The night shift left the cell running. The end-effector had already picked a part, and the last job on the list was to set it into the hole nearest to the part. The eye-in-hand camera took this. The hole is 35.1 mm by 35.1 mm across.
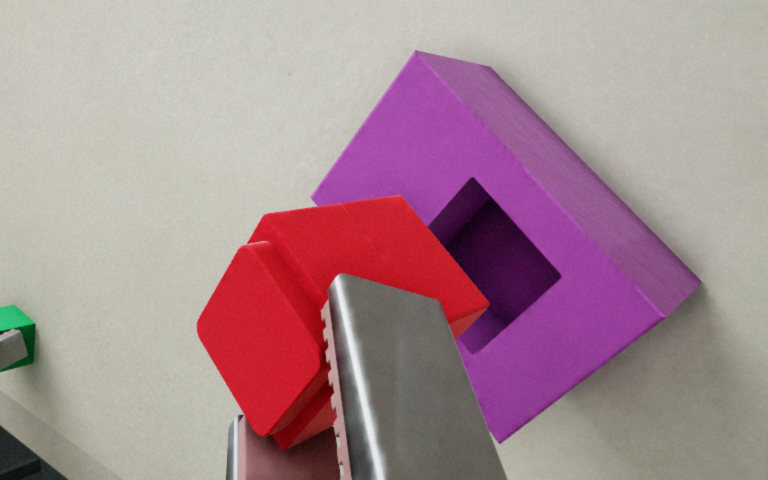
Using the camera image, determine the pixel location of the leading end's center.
(404, 292)

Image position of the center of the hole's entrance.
(473, 268)

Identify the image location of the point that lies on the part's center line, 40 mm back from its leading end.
(266, 338)

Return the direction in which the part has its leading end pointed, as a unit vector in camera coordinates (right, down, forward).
[0.64, -0.14, 0.75]

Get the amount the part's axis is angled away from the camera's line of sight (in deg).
41 deg

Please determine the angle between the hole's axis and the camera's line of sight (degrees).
30 deg

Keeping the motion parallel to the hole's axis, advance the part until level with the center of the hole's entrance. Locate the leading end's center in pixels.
(474, 269)

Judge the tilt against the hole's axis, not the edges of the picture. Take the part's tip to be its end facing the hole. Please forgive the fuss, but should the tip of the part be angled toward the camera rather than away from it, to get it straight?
No

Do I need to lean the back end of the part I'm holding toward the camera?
Yes.

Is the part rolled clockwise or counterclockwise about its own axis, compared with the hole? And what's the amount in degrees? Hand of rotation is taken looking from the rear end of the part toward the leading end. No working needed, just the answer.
Counterclockwise, 1 deg

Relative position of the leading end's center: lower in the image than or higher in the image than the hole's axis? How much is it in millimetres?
0 mm

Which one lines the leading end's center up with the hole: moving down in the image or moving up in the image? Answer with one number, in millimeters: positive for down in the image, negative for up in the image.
0

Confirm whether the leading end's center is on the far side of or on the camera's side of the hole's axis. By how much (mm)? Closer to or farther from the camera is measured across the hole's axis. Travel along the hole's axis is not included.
0 mm

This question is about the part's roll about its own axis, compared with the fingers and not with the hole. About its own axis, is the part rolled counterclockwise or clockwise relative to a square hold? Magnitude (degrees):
Clockwise, 1 deg
